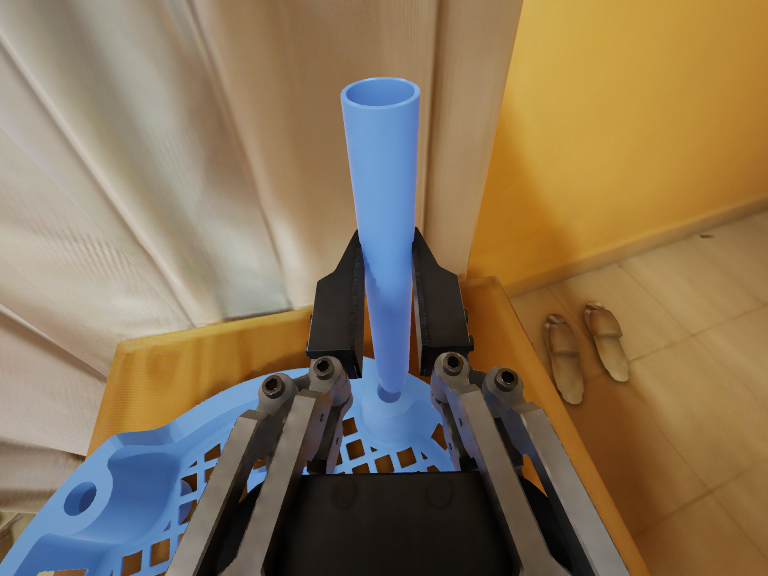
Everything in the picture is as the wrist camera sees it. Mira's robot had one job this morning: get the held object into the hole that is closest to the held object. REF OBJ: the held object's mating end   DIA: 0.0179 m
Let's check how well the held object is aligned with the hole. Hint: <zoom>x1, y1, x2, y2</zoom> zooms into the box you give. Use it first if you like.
<zoom>350, 310, 460, 420</zoom>
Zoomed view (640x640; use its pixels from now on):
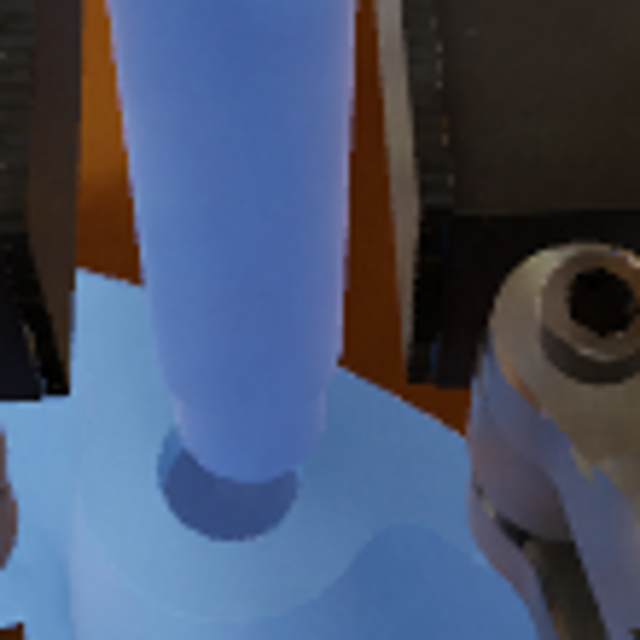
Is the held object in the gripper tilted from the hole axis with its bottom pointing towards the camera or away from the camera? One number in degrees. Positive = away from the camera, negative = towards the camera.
-4
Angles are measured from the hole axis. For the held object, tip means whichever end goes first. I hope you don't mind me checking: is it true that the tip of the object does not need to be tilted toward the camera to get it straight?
Yes
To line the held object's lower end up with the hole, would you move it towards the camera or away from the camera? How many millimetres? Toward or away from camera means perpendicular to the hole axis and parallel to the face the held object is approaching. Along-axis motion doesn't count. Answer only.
0.6 mm away
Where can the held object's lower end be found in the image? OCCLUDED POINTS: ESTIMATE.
[250, 412]
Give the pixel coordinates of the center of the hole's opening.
[230, 467]
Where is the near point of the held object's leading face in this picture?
[253, 485]
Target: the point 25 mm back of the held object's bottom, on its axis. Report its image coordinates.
[246, 317]
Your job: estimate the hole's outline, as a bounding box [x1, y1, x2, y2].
[158, 396, 302, 540]
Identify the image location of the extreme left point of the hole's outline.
[158, 470]
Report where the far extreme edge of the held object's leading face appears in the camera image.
[246, 342]
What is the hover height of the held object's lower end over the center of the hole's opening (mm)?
21.3
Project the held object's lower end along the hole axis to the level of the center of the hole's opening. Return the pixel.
[252, 470]
